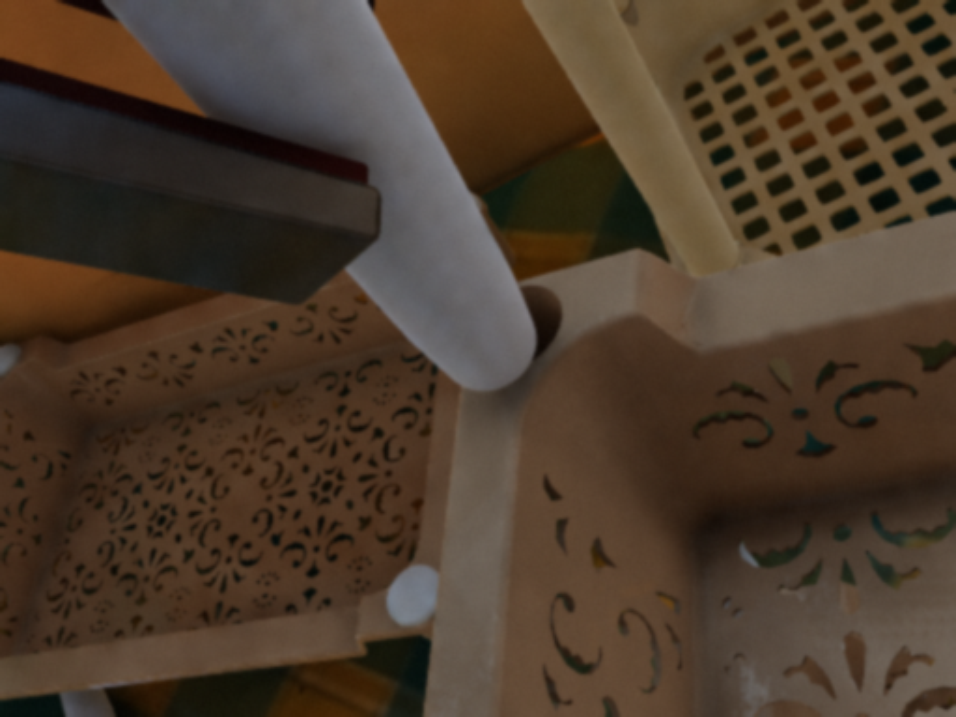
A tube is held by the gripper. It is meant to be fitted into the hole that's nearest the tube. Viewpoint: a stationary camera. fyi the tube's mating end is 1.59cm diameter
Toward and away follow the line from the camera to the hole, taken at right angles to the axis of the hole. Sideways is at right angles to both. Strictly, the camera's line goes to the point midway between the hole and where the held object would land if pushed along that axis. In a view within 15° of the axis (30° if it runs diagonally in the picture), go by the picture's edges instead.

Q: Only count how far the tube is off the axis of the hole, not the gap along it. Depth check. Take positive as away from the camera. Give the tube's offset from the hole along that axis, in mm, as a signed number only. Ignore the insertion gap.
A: -6
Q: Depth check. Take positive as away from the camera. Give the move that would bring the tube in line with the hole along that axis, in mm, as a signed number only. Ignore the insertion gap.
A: +6
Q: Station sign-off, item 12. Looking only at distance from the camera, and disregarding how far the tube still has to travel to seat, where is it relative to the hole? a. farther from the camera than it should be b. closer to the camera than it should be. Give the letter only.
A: b
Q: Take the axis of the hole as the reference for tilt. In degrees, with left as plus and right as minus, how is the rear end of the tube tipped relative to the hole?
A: -3°
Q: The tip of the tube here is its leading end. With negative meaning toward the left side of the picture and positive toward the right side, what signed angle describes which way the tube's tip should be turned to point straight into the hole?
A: +3°
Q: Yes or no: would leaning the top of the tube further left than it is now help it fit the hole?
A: yes
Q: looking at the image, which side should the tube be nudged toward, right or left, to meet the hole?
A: right
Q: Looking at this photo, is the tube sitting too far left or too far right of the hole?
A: It's sitting too far left.
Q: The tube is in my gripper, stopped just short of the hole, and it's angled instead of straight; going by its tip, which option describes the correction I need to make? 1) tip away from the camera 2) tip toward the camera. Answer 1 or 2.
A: 2
